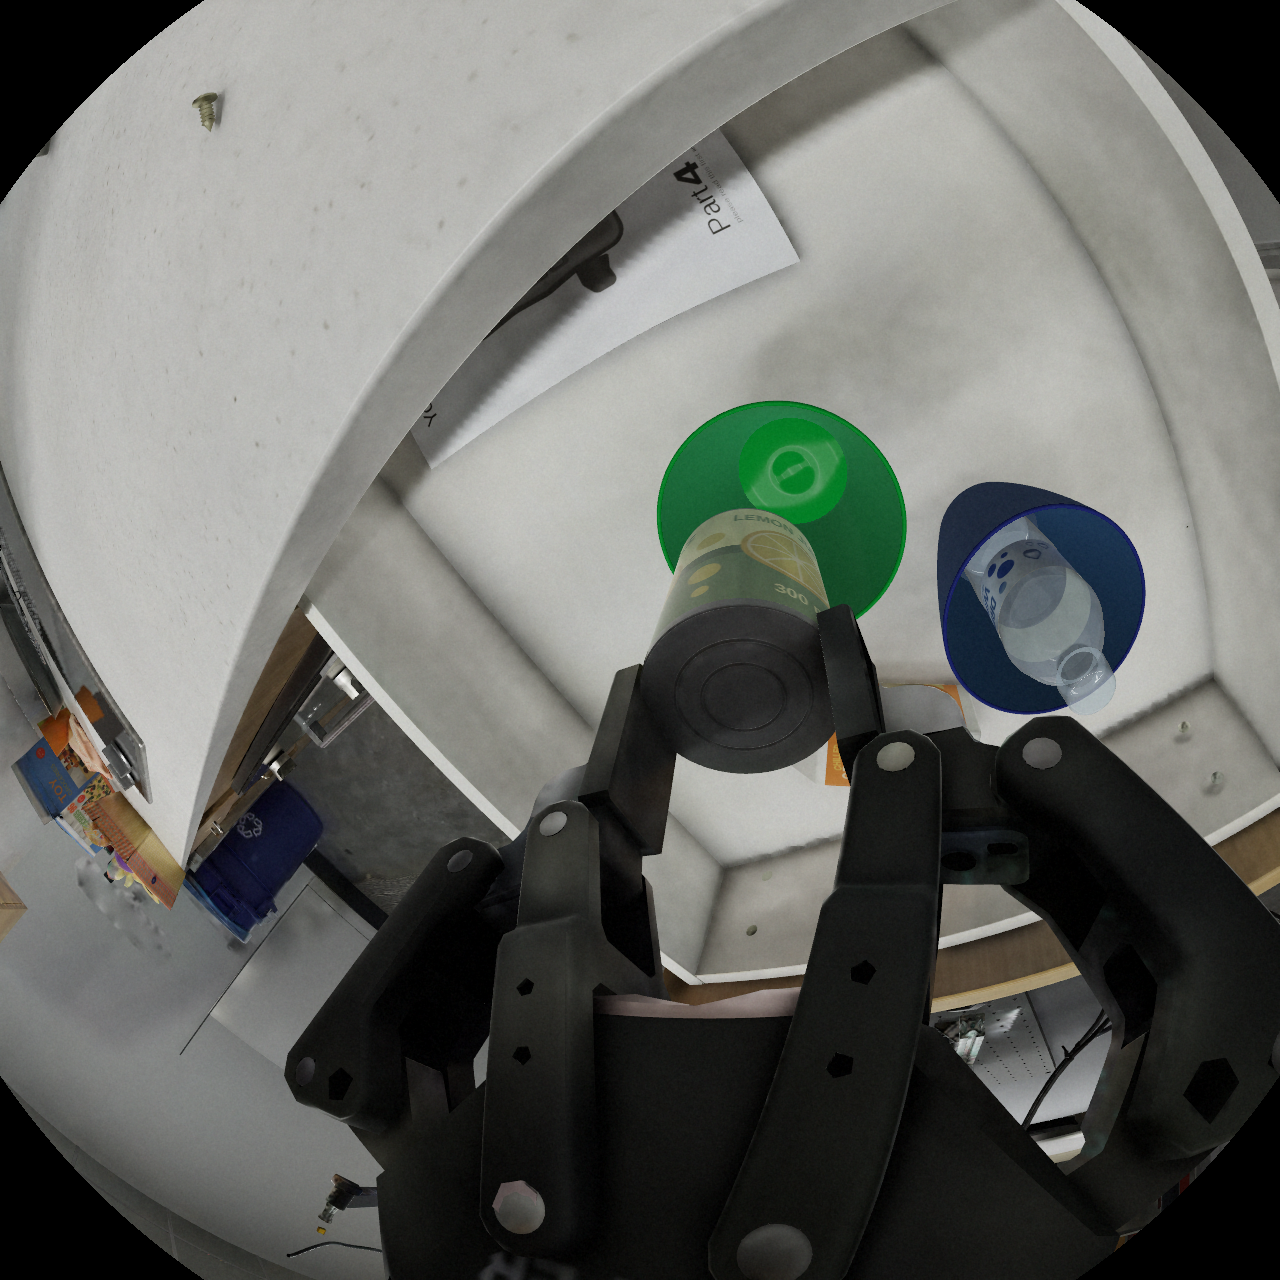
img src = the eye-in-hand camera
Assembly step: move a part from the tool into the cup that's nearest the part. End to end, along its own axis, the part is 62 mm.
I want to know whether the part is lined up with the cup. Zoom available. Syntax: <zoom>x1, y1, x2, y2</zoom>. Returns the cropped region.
<zoom>500, 200, 1000, 700</zoom>
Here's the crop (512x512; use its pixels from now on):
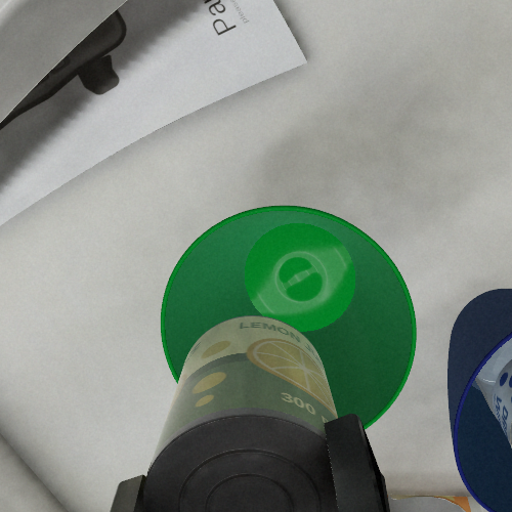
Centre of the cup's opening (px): [286, 337]
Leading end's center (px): [253, 383]
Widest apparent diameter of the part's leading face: 141 px
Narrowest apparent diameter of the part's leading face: 129 px
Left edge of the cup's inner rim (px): [165, 304]
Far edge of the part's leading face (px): [236, 442]
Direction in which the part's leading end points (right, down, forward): [0.19, -0.52, 0.84]
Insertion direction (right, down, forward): [0.31, -0.51, 0.80]
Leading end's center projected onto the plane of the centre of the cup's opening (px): [256, 373]
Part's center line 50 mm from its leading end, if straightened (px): [222, 476]
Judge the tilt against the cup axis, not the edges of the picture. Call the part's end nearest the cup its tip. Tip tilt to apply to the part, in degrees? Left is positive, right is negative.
-7.0°
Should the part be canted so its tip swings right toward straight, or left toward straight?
Right
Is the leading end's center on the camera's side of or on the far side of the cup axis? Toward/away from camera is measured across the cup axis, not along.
Far side
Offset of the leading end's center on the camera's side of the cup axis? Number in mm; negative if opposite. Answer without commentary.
-14
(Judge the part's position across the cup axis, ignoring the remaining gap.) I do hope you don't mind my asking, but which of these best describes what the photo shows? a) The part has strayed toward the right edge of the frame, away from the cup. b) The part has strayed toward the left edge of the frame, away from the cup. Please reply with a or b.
b
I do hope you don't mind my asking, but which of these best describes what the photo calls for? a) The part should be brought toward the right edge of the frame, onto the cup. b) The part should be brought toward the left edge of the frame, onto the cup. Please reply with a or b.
a
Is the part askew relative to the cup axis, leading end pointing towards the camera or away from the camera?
Away
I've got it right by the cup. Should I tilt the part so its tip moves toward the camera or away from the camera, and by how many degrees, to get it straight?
Tip toward the camera, 1.7°
